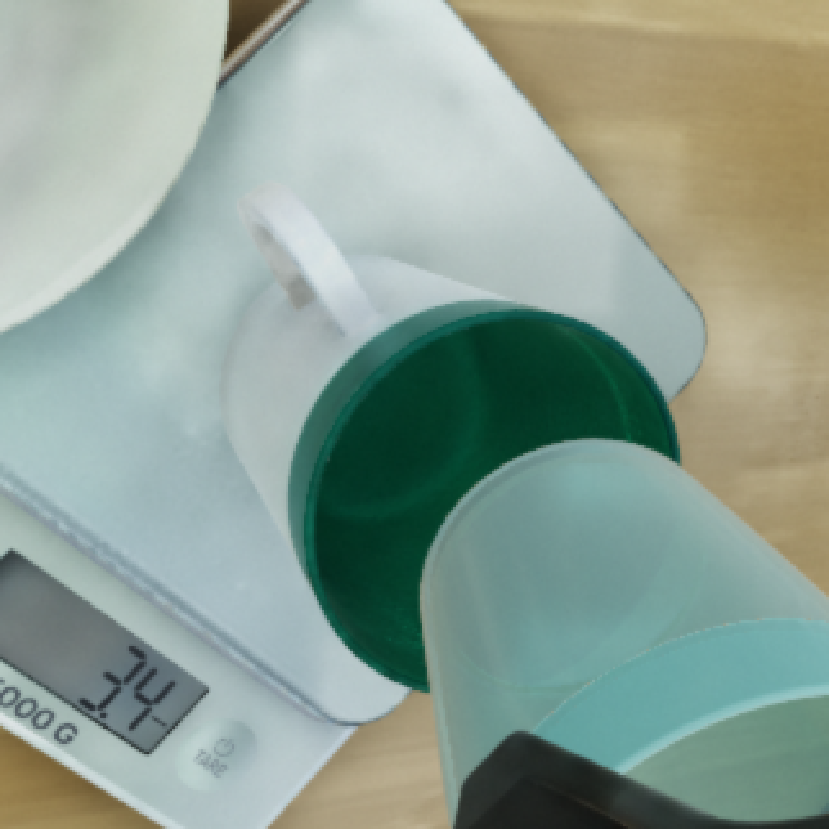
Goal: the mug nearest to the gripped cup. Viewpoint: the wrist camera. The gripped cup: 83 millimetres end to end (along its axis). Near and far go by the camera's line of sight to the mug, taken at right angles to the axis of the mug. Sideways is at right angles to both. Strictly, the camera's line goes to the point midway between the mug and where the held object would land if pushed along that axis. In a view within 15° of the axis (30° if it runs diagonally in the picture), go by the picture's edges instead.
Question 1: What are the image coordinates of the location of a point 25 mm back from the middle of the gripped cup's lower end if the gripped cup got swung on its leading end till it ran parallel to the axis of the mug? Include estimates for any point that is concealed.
(634, 624)

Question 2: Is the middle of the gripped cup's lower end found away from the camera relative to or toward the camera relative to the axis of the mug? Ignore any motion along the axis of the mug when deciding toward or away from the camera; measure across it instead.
away

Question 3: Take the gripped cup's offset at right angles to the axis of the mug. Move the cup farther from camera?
No

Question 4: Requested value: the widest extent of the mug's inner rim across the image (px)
391

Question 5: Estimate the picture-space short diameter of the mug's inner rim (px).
333

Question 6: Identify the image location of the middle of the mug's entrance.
(507, 510)

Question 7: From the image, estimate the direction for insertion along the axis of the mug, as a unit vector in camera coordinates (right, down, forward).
[-0.46, -0.23, 0.86]

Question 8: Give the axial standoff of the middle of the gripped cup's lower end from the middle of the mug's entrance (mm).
10.5

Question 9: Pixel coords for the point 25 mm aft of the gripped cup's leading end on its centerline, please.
(613, 652)

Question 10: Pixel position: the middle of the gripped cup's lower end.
(569, 569)

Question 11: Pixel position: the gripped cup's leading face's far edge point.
(659, 642)

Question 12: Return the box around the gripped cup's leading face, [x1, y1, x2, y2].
[419, 435, 709, 692]

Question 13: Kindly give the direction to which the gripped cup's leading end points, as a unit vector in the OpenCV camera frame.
[-0.32, -0.43, 0.85]

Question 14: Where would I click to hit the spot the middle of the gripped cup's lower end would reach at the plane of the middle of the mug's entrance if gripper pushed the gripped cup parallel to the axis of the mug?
(545, 549)

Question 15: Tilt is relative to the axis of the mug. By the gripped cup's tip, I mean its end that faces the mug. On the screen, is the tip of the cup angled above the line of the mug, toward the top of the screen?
Yes

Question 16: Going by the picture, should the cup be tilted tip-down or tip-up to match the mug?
tip-down
